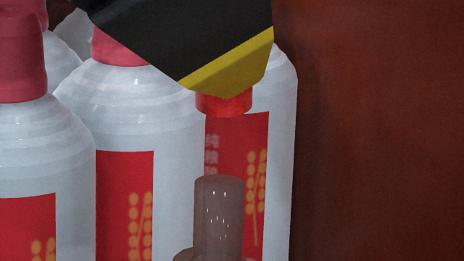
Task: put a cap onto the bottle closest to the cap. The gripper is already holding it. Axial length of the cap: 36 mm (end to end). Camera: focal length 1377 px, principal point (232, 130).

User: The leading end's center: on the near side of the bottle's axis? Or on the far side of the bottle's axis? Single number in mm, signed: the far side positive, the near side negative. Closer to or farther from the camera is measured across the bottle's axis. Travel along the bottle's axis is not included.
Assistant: 0

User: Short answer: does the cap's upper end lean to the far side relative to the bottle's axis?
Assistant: no

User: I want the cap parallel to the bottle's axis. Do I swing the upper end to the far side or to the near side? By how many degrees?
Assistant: far side, 8.1 degrees
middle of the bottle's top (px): (219, 182)
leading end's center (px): (223, 105)
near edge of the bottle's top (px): (219, 192)
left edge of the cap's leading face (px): (194, 105)
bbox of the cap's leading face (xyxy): [194, 93, 252, 118]
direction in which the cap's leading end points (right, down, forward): [-0.01, 0.89, 0.45]
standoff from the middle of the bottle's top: 30 mm
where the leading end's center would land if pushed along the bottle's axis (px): (220, 182)
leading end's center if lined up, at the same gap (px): (222, 105)
